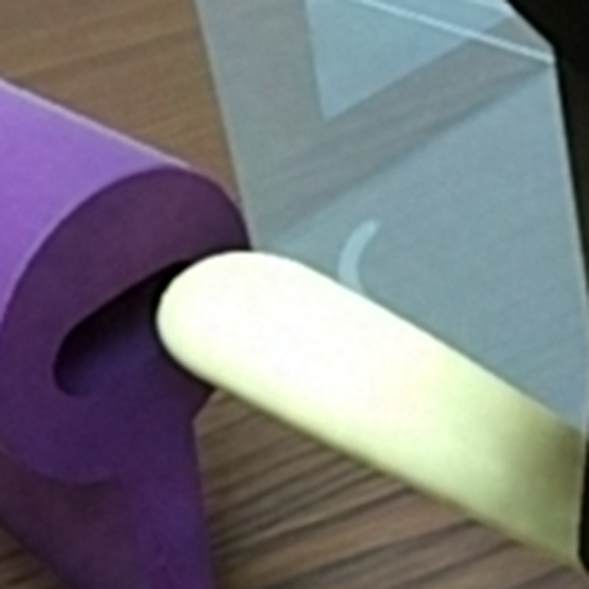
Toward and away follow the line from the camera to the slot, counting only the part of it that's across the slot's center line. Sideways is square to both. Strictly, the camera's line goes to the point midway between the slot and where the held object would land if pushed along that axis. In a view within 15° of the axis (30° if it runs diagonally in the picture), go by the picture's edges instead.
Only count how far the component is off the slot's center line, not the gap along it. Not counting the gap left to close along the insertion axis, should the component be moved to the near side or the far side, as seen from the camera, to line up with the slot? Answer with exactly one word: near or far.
near
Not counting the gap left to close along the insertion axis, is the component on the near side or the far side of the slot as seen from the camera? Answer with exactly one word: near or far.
far
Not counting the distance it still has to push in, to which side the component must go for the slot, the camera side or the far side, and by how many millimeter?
To the camera side, 2.3 mm.
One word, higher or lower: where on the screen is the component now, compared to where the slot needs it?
higher
